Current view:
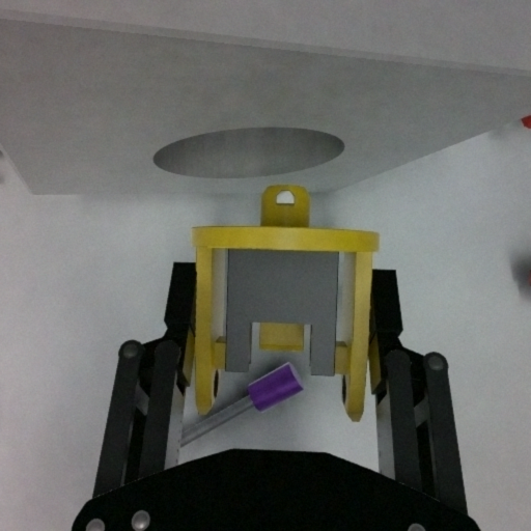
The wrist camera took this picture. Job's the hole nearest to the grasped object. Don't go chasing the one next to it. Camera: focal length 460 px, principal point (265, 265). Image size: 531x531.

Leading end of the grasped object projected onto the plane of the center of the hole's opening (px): (283, 153)
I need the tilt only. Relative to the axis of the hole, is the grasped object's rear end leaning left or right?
Left
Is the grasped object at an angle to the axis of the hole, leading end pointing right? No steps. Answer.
Yes
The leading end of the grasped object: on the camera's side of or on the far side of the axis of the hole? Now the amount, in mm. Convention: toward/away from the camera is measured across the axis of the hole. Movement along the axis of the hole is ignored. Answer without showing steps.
1.9 mm to the camera's side
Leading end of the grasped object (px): (286, 187)
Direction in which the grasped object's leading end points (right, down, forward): [0.03, -1.00, -0.04]
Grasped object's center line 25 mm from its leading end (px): (283, 264)
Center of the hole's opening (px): (249, 157)
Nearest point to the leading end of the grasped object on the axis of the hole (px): (252, 191)
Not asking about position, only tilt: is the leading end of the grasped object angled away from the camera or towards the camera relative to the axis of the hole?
Towards
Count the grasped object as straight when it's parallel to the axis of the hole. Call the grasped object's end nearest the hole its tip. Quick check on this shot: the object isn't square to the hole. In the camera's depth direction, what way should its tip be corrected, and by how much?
Away from the camera, 3°
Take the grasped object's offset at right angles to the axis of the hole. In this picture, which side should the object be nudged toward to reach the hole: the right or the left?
It should be nudged toward the left.
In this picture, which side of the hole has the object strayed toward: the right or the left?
It has strayed toward the right.
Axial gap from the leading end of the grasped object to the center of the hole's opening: 11.0 mm
